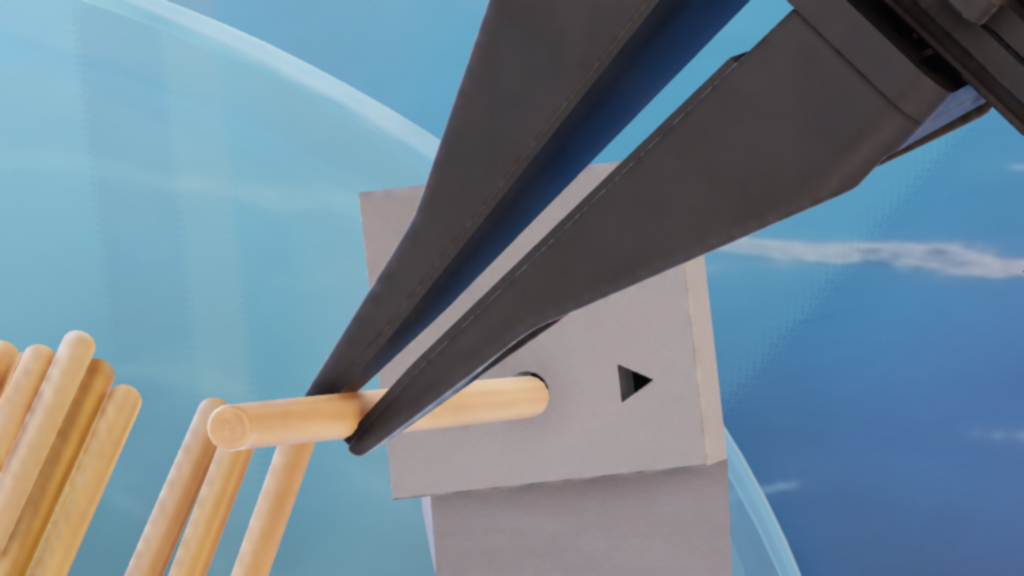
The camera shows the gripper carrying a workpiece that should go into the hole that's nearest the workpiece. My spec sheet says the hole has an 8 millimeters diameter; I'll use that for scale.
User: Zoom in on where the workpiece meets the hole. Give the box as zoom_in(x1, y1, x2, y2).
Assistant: zoom_in(480, 330, 620, 470)
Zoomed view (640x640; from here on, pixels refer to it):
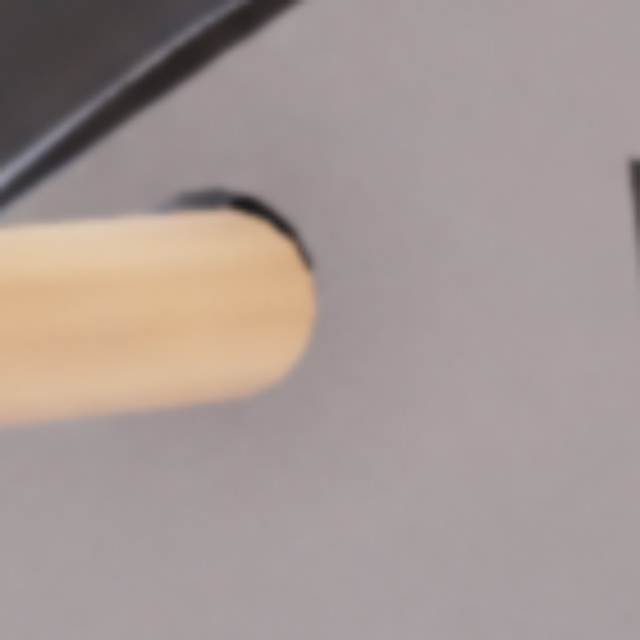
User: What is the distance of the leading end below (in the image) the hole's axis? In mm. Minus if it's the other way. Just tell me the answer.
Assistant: 0
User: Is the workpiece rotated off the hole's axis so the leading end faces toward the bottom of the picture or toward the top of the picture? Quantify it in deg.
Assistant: 0°
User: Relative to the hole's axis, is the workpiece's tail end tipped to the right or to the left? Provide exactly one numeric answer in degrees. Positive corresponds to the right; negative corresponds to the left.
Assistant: 0
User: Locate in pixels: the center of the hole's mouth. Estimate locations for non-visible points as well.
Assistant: x=211, y=292
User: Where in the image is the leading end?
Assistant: x=221, y=304
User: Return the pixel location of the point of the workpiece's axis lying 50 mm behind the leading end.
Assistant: x=39, y=323
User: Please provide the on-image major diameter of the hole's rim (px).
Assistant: 210 px
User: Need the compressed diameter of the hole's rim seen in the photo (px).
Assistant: 203 px
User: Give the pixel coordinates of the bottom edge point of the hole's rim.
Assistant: x=211, y=397
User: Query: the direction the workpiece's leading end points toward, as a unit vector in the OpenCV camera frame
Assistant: [0.13, 0.01, 0.99]
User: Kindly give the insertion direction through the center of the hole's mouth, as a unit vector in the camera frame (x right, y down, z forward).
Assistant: [0.13, 0.01, 0.99]
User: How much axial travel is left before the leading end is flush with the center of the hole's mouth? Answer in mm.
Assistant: Can't tell exactly from nearly end-on: roughly 0 to 56 mm. A look from the side would settle it.
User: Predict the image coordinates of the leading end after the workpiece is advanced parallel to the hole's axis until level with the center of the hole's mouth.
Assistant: x=303, y=295
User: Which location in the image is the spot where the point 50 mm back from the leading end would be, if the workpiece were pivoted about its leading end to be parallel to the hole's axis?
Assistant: x=35, y=326
